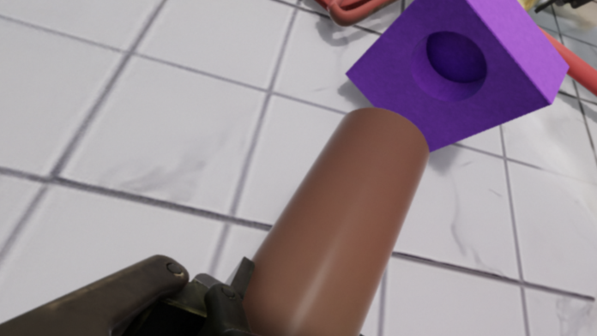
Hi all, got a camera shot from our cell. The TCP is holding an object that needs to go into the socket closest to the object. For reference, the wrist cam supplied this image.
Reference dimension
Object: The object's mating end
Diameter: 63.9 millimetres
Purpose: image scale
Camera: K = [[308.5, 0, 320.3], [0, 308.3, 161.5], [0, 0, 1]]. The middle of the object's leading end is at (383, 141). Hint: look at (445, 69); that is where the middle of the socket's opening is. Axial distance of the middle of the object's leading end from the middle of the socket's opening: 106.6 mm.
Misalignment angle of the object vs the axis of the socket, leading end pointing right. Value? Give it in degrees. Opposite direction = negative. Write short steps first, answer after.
Leading end at (383, 141)
50 mm back along its center line: (352, 200)
If it were straight, that would be at (340, 191)
The difference has a component of 14.7 px right
At about 1.68 px/mm, that's 14.7 / 1.68 = 8.8 mm
Its back end leans asin(8.8 / 50) = 10° that way, so its leading end points left
Final answer: -10
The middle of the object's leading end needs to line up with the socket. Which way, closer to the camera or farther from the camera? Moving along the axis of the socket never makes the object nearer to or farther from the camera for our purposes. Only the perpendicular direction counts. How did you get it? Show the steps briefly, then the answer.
Leading end at (383, 141), socket at (445, 69)
Gap along the axis ≈ 106.6 mm
Pushed straight in, it lands at (447, 64)
Its miss has a component of 4.9 px closer to the camera
Scale that way ≈ 1.07 px/mm
Offset = 4.9 / 1.07 = 4.6 mm
Final answer: farther
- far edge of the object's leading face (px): (366, 161)
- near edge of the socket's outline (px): (470, 39)
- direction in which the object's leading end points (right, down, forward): [0.46, -0.74, 0.49]
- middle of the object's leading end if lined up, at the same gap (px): (381, 145)
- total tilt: 10°
